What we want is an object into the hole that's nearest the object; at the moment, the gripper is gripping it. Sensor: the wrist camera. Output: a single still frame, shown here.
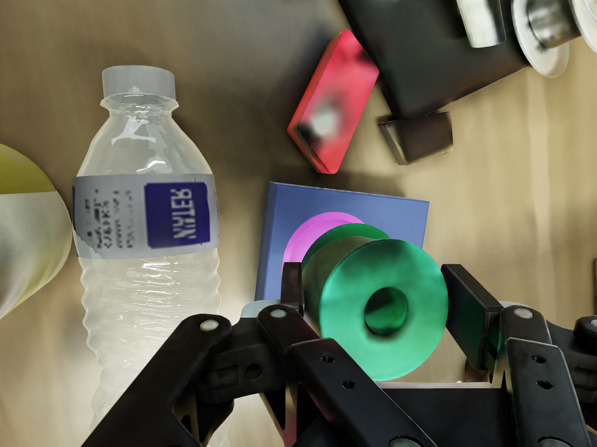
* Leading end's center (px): [352, 281]
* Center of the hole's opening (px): [332, 264]
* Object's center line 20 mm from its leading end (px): [370, 295]
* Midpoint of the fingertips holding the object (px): [369, 281]
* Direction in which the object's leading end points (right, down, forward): [-0.23, -0.14, 0.96]
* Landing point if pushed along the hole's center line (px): [316, 254]
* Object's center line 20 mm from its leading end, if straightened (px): [370, 295]

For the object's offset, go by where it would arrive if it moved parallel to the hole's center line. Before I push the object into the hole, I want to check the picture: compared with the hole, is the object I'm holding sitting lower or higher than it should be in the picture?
higher

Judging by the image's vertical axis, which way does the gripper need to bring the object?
Down
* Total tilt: 0°
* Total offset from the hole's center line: 10.9 mm
